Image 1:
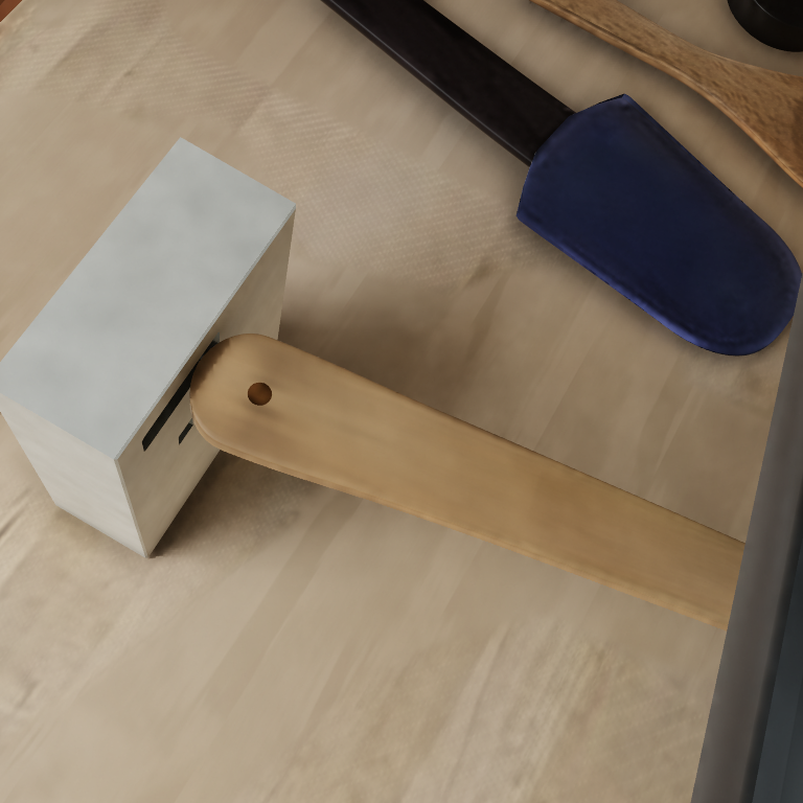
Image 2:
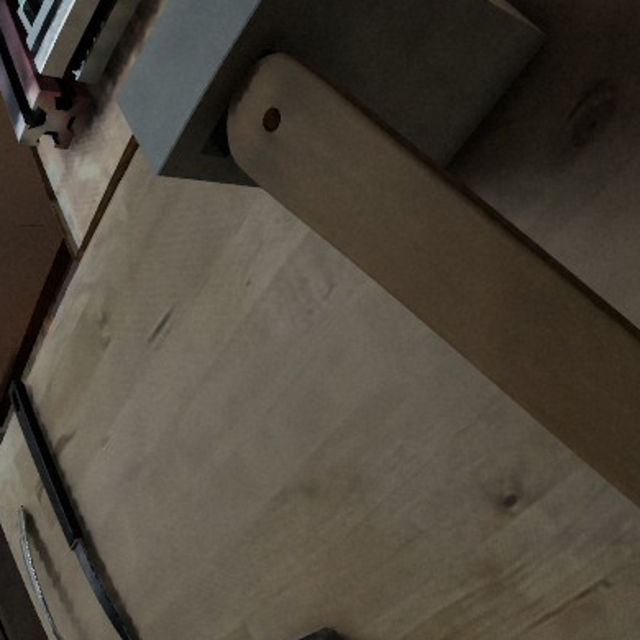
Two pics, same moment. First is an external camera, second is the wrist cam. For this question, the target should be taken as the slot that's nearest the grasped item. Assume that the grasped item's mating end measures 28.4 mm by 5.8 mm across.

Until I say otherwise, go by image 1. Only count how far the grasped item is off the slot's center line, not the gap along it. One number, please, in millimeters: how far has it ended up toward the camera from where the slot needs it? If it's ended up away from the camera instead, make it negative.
+2 mm
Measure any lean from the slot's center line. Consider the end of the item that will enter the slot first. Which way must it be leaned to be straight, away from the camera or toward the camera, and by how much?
Away from the camera, 5.1°
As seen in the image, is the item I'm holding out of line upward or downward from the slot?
upward
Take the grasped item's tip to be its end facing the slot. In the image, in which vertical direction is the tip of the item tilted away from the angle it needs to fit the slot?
Down
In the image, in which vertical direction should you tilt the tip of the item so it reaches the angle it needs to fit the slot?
Up
